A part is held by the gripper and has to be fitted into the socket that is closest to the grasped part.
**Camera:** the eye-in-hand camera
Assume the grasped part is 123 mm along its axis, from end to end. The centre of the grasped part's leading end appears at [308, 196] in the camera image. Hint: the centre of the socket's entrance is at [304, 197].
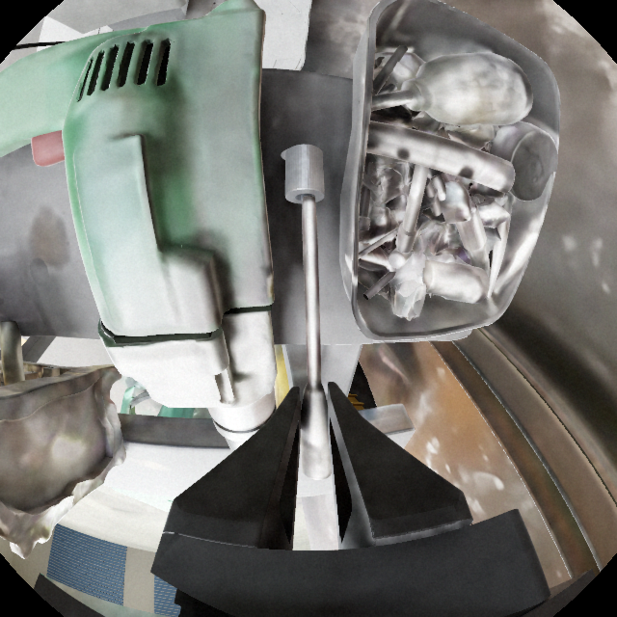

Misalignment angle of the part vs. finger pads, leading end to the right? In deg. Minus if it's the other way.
0
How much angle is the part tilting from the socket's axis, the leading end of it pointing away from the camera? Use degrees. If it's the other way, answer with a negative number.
-8
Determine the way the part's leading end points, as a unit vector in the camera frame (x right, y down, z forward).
[-0.03, -0.99, -0.15]
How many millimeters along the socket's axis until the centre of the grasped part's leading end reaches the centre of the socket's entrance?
0.6 mm
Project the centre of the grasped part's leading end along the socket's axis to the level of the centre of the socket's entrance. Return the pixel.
[308, 195]
